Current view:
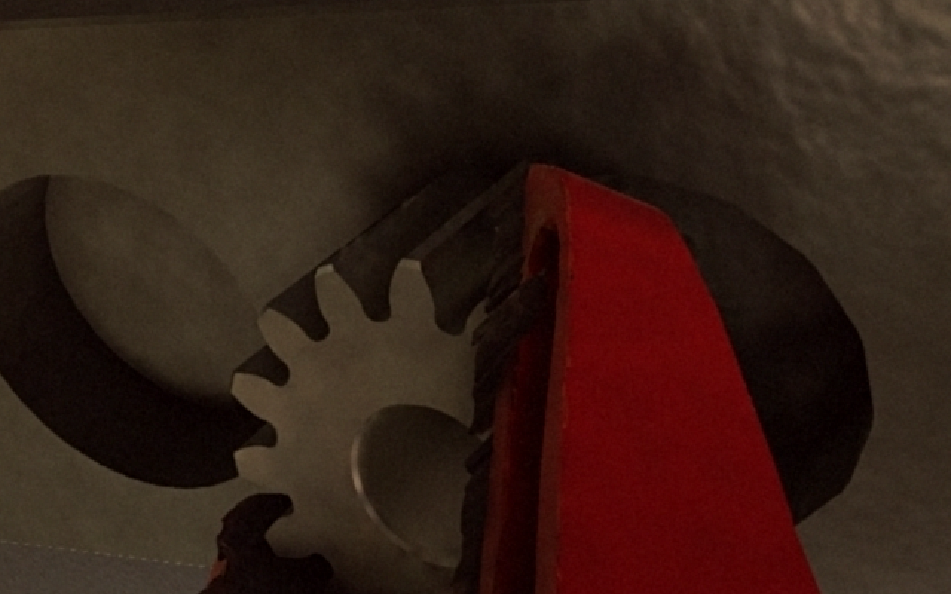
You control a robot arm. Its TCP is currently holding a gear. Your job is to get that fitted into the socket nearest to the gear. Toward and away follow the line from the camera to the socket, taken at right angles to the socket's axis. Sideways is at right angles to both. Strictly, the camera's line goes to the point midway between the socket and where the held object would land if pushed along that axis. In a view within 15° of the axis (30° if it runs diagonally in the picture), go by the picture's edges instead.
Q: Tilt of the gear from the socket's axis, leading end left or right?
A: right
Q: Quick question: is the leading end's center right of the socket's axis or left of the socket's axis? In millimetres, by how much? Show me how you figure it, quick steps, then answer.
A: Leading end at [554, 347], socket at [653, 367]
Gap along the axis ≈ 4.1 mm
Pushed straight in, it lands at [569, 324]
Its miss has a component of 94.5 px left
Scale that way ≈ 9.78 px/mm
Offset = 94.5 / 9.78 = 9.7 mm
Answer: left, 9.7 mm
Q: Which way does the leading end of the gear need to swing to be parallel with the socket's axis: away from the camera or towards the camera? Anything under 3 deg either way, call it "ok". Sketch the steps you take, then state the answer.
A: If it were straight, the gear would be seen about 43° from end-on
It's seen about 39° from end-on
Its back end leans 43 - 39 = 4° towards the camera, so its leading end points away from the camera
Answer: towards
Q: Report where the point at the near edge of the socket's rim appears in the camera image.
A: [748, 212]
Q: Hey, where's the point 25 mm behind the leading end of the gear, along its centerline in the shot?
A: [430, 485]
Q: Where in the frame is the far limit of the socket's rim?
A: [572, 500]
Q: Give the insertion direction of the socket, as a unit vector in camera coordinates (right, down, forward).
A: [0.34, -0.40, 0.85]
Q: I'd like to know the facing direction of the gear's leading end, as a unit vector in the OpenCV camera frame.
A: [0.39, -0.28, 0.87]
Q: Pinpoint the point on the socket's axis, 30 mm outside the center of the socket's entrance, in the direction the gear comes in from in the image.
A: [541, 578]
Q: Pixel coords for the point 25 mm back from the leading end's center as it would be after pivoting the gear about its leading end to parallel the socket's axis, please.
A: [445, 517]
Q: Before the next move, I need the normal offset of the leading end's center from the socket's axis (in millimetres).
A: 9.7 mm
